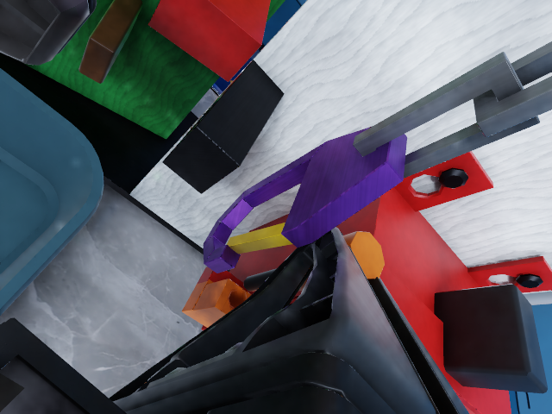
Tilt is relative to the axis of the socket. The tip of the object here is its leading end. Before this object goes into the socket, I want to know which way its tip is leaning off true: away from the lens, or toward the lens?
Away from the lens

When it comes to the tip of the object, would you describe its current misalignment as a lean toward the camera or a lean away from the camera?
Away

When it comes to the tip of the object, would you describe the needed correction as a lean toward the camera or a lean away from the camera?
Toward

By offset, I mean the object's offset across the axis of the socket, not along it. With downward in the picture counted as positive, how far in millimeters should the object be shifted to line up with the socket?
+5.9 mm
